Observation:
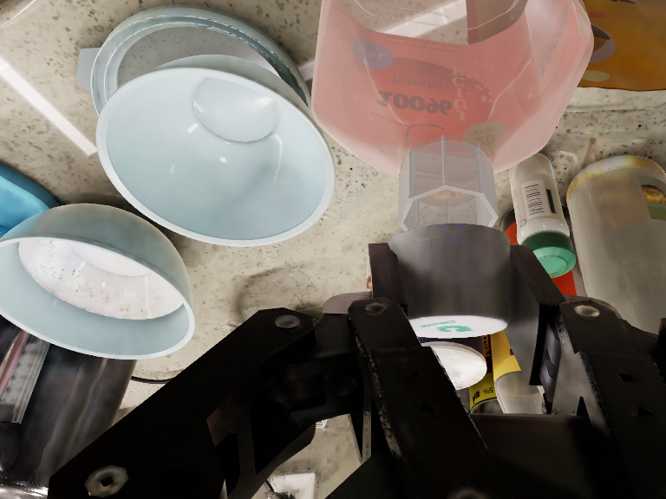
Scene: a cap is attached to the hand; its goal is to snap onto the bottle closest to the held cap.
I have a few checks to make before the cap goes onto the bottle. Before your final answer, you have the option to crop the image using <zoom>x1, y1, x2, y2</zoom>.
<zoom>320, 130, 540, 350</zoom>
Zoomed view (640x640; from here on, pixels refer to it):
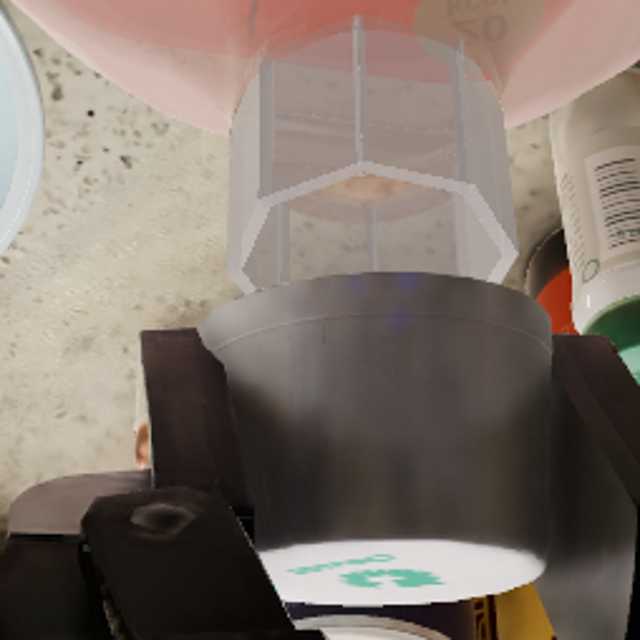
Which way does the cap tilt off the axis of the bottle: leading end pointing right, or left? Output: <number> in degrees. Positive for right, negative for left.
0
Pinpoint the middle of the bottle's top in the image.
(369, 263)
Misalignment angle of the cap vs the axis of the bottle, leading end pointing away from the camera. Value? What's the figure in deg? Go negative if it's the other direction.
-21
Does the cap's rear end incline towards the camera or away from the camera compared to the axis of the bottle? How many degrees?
away, 21 deg
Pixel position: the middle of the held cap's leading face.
(370, 332)
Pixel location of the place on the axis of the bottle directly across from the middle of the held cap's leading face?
(371, 315)
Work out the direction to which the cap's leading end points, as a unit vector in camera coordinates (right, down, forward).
[0.02, -0.95, 0.32]
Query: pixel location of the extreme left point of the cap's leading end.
(196, 339)
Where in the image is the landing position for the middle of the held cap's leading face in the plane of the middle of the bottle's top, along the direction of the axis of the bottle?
(368, 279)
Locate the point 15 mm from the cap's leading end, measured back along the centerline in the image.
(376, 486)
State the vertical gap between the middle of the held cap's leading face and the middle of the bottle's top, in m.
0.0066 m
